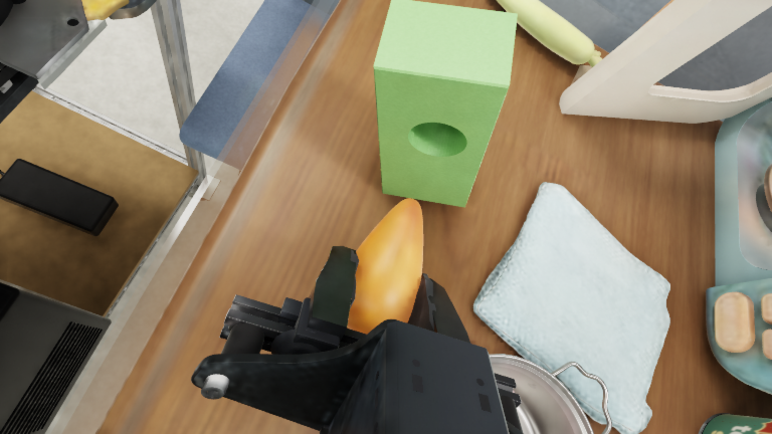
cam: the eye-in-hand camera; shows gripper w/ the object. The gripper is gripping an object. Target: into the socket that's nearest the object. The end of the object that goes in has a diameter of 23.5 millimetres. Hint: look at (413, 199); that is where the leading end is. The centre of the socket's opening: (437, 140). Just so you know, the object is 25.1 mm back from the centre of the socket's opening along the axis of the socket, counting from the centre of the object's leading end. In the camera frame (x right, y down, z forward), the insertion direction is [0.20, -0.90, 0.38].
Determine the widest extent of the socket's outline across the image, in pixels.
59
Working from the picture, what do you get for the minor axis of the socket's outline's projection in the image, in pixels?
33
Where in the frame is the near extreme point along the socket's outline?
(440, 123)
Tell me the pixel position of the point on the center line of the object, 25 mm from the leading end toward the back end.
(392, 254)
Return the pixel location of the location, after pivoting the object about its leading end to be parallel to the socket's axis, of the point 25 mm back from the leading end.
(402, 255)
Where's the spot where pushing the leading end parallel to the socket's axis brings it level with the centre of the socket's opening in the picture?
(423, 148)
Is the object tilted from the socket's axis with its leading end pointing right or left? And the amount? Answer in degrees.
10 degrees right
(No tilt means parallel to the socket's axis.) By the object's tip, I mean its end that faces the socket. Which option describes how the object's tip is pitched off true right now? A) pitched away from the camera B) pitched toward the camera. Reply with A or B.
B
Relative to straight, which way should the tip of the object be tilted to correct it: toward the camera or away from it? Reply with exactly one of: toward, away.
away
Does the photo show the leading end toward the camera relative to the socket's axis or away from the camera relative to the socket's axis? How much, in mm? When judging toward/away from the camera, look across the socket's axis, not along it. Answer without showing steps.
8.0 mm away
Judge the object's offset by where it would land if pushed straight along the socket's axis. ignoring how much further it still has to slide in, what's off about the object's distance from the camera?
it's too far
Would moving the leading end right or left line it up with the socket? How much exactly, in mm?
5.2 mm right
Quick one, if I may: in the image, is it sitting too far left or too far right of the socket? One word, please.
left
